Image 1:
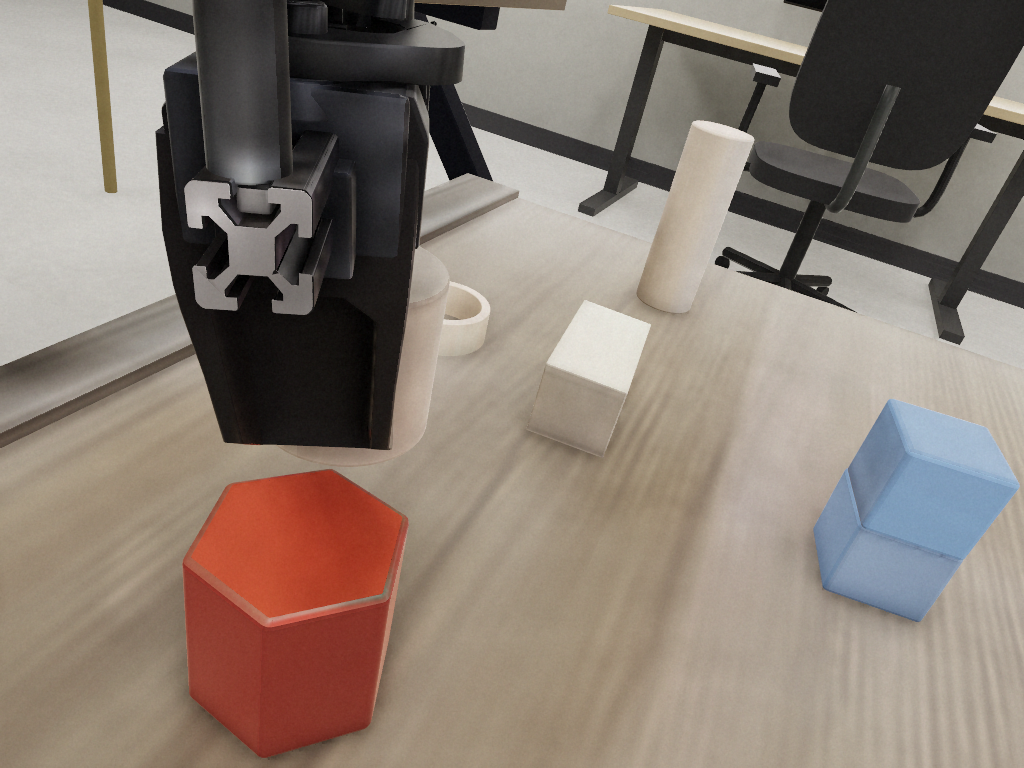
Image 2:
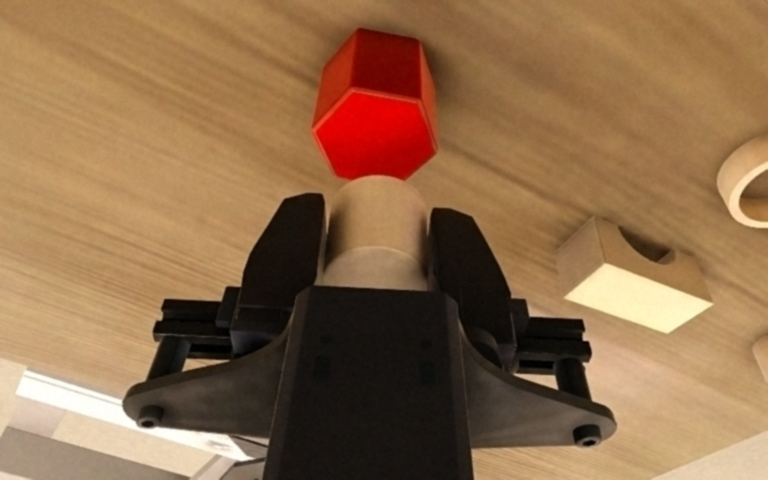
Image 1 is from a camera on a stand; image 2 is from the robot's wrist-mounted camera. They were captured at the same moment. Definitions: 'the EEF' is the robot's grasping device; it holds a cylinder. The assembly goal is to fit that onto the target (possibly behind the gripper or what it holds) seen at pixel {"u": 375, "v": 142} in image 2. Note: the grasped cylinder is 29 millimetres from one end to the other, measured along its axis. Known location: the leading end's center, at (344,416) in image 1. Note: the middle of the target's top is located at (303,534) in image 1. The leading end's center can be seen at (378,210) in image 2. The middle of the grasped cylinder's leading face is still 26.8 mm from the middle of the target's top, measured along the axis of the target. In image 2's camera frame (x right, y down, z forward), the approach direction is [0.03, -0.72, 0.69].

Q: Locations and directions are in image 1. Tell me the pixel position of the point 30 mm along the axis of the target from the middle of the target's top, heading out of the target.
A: (313,406)
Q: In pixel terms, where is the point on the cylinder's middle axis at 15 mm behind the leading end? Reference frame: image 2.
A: (377,246)
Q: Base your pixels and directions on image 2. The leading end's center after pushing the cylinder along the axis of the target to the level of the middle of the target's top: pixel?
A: (382,155)
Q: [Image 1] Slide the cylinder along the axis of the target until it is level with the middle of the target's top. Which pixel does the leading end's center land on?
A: (332,528)
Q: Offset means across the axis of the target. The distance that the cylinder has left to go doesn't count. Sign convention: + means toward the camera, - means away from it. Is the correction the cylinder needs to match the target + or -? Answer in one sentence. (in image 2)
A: The correction is +.
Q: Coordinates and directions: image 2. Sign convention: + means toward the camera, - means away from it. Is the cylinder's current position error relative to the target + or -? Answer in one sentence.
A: The error is -.
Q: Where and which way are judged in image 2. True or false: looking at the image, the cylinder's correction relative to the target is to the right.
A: False
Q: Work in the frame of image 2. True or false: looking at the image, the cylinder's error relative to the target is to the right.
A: True
